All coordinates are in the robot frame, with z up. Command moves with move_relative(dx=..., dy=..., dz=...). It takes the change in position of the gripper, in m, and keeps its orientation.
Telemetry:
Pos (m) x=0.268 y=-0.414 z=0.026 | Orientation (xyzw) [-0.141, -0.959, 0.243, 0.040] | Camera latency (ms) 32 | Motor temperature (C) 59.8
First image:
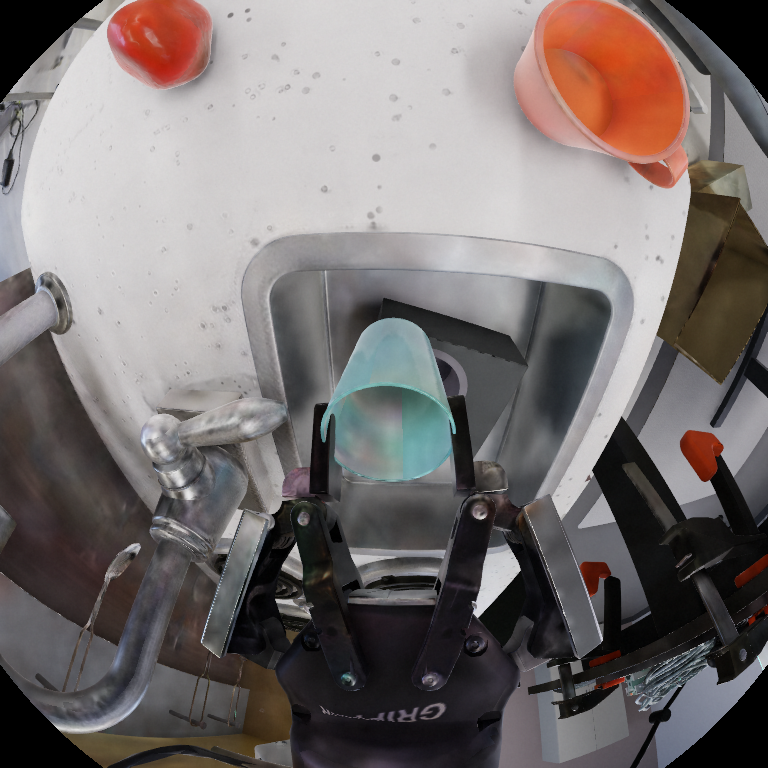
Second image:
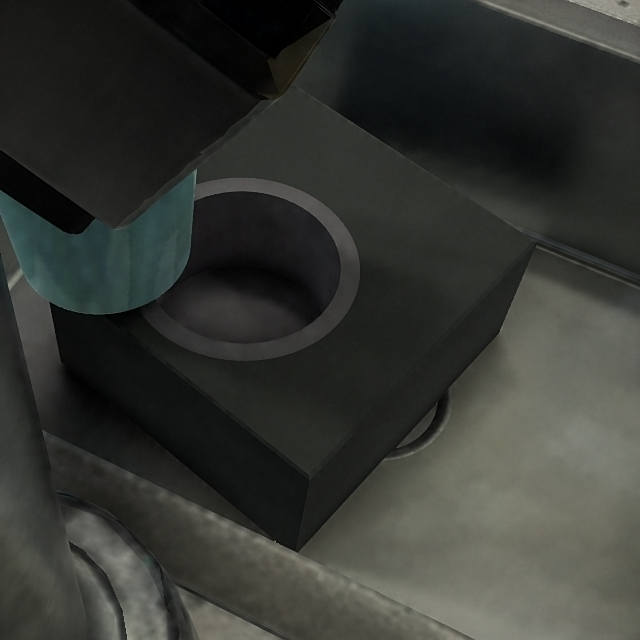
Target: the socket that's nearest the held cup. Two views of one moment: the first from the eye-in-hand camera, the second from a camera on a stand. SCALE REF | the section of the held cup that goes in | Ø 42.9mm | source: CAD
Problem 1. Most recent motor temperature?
59.8 C

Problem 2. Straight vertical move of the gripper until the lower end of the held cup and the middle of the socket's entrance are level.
move_relative(dx=0.000, dy=0.000, dz=-0.006)
